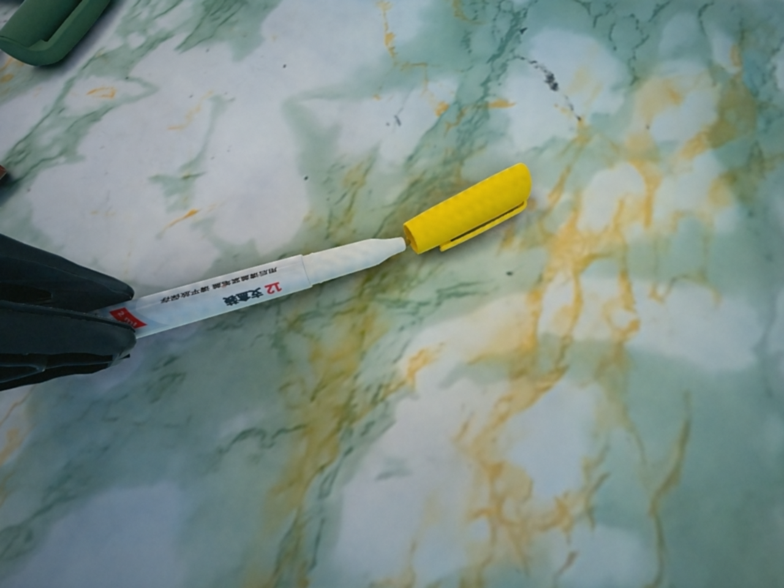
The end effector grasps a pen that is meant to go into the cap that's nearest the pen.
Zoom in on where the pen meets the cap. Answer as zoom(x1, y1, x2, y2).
zoom(310, 180, 450, 320)
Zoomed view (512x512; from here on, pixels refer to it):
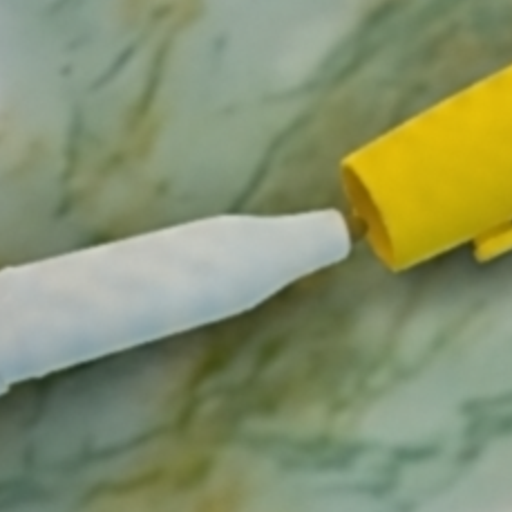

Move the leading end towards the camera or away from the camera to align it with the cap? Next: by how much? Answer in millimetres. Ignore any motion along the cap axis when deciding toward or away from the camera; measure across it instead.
away, 1.4 mm

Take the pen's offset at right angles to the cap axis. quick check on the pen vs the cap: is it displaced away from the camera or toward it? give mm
toward the camera, 1.4 mm

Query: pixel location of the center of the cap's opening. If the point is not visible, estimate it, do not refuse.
(368, 216)

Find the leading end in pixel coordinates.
(368, 225)

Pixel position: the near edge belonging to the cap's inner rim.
(379, 211)

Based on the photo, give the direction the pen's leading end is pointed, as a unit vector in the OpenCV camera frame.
[0.95, -0.29, 0.15]

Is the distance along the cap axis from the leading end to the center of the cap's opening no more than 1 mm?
yes

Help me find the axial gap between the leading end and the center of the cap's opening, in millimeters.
0.6 mm

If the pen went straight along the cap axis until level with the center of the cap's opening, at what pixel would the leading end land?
(374, 221)
